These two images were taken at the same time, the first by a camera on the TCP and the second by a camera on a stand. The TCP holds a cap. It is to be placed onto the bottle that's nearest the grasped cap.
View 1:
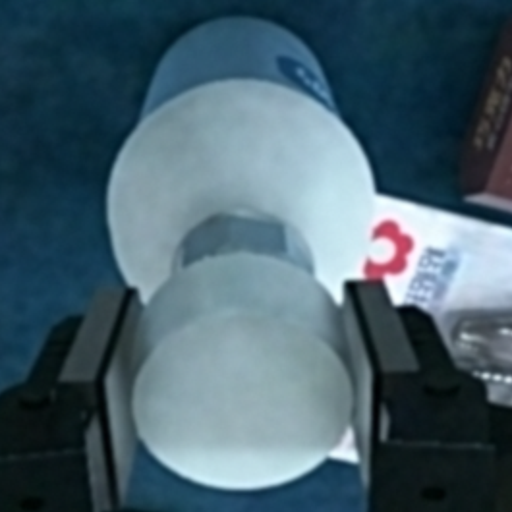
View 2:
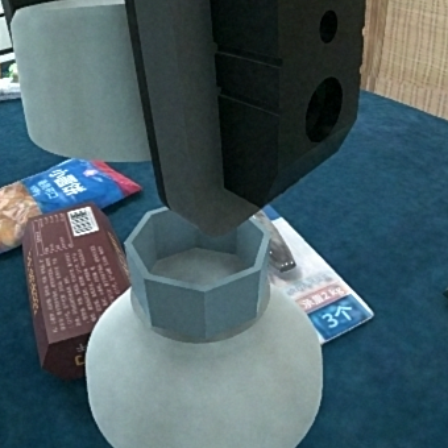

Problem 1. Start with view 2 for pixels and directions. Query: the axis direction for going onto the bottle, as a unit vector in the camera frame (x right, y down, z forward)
[0.02, 0.85, 0.53]

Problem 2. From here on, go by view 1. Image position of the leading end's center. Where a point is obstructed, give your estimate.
(241, 346)

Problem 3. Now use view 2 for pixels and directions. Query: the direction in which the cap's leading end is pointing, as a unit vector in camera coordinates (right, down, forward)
[0.00, 0.86, 0.52]

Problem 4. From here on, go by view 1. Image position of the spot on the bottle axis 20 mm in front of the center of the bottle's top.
(244, 362)

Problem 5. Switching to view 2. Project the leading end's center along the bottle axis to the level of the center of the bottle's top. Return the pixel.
(160, 260)

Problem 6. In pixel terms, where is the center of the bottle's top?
(198, 238)

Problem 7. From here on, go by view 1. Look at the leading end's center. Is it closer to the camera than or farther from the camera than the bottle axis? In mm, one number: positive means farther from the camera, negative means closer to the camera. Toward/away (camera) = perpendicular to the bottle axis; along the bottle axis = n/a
-10.0

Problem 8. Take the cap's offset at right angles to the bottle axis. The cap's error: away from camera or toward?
Toward the camera.

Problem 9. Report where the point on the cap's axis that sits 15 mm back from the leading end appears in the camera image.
(242, 399)

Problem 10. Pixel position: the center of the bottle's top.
(243, 308)

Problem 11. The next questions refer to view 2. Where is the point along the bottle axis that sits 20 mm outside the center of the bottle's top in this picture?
(195, 150)

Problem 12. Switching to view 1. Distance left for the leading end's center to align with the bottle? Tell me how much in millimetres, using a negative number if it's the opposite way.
-0.5

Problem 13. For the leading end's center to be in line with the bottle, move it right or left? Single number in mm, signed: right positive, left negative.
0.5

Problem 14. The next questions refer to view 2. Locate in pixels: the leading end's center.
(145, 110)

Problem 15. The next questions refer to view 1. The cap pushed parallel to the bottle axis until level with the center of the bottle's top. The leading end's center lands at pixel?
(240, 265)

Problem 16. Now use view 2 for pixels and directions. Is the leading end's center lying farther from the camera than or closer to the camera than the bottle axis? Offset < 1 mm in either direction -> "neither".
closer

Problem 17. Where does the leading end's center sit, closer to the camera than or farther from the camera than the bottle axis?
closer

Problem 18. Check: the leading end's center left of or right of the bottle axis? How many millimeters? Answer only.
left, 7.9 mm

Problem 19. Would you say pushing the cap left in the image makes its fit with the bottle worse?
Yes
